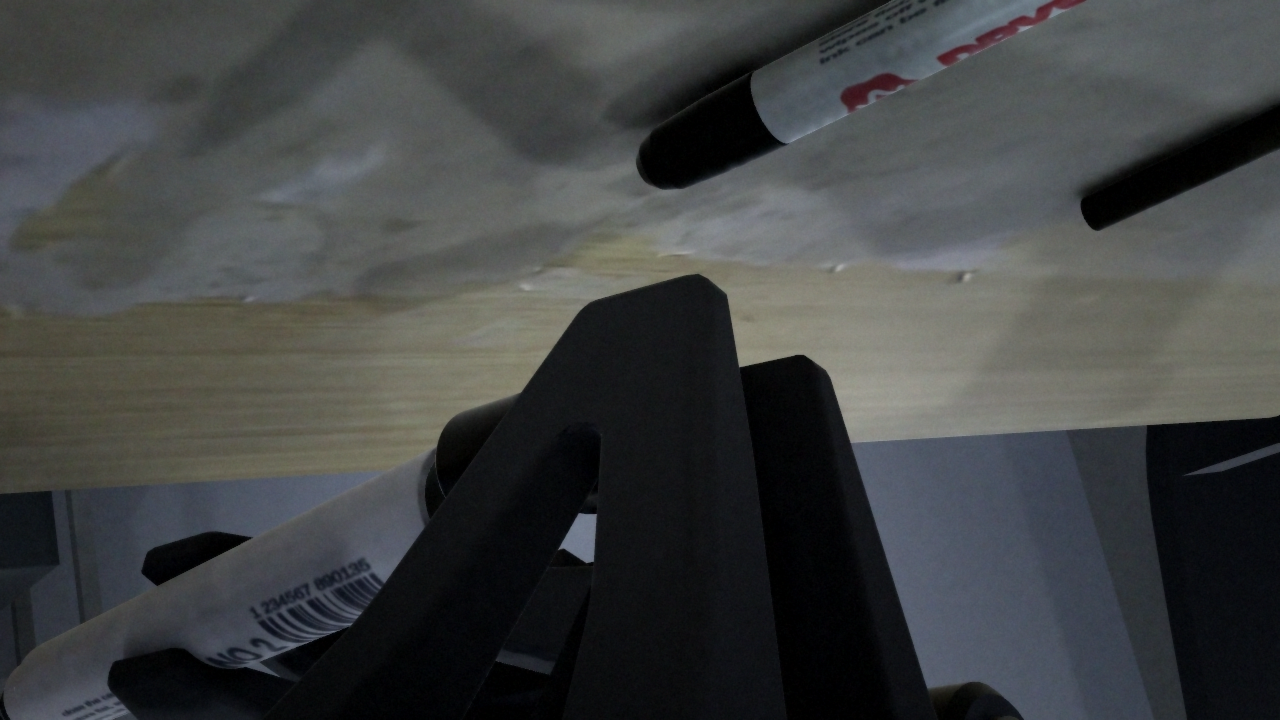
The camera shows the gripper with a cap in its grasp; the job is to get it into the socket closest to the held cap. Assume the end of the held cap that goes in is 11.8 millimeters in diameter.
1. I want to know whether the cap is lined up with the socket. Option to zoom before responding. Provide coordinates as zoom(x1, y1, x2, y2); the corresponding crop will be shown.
zoom(350, 350, 660, 660)
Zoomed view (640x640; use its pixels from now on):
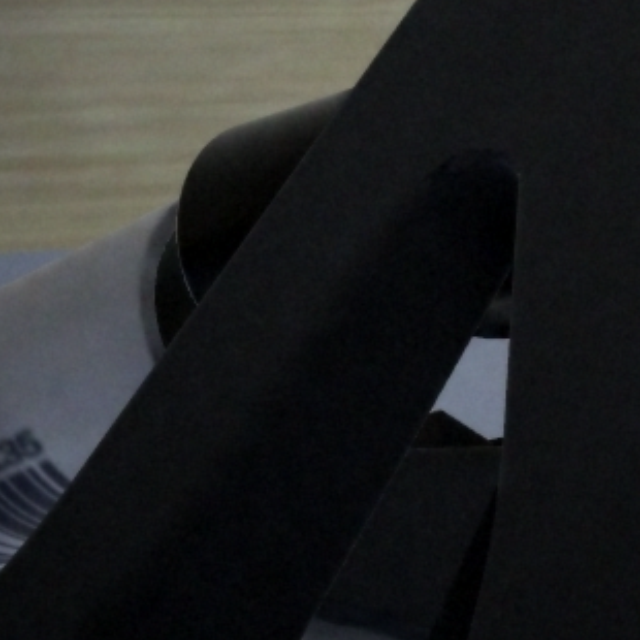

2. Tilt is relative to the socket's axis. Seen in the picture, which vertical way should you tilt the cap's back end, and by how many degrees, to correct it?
Up, 6.4°

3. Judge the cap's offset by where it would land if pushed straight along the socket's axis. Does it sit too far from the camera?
No.

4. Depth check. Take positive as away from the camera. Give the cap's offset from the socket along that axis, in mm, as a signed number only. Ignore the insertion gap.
-3.3

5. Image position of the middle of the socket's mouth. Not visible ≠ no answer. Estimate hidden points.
(256, 317)

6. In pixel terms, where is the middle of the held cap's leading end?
(265, 246)

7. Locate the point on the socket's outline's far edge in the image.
(337, 278)

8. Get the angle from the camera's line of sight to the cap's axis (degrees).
42.8°

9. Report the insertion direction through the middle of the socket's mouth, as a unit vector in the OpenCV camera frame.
[-0.68, 0.33, 0.65]

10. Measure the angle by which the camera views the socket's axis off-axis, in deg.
41.2°

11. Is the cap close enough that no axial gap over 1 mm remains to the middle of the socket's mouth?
No

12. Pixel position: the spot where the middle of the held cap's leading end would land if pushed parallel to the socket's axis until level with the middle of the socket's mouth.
(184, 283)
